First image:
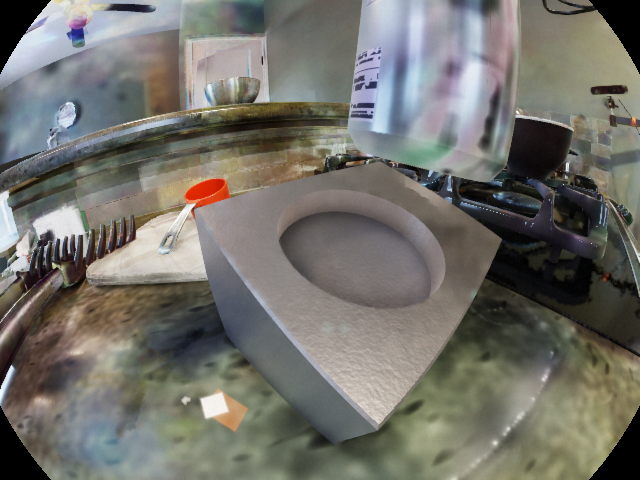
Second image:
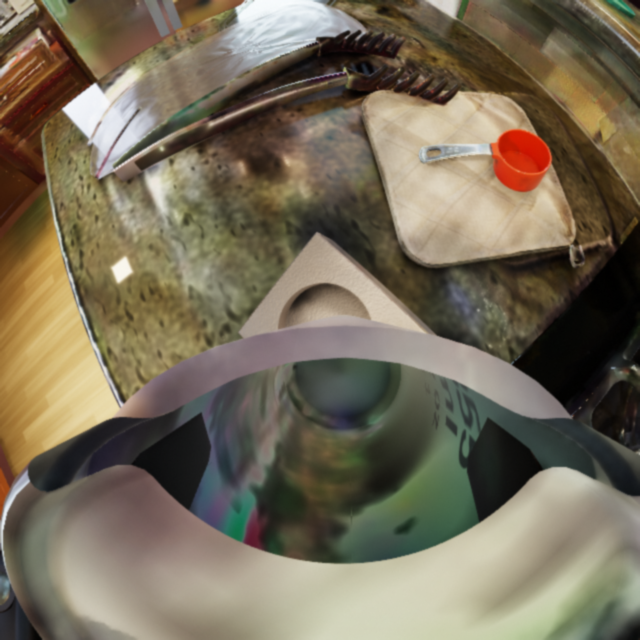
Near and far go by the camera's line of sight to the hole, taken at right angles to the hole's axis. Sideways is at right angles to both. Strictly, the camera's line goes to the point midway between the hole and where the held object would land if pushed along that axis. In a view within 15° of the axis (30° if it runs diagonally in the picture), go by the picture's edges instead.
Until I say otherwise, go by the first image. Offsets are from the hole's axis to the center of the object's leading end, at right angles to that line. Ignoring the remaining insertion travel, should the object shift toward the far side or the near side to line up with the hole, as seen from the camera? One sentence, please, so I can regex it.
It should shift toward the near side.

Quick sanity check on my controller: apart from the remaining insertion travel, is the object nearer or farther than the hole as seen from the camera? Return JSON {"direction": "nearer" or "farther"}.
{"direction": "farther"}

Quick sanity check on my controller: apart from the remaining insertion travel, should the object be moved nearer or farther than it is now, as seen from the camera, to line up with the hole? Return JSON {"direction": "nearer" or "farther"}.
{"direction": "nearer"}

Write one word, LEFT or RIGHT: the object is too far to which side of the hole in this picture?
RIGHT

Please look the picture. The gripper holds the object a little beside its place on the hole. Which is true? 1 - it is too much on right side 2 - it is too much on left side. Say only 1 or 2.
1

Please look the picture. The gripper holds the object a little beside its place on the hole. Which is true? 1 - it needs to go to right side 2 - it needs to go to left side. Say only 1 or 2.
2

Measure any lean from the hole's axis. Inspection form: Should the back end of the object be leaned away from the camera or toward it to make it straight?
The back end should be leaned 11° toward the camera.

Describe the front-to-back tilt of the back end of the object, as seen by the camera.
Leaning away from the camera

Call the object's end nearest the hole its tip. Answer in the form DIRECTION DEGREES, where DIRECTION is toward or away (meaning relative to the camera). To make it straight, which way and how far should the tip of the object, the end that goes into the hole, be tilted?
away 11

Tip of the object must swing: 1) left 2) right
1

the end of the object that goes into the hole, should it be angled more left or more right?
left
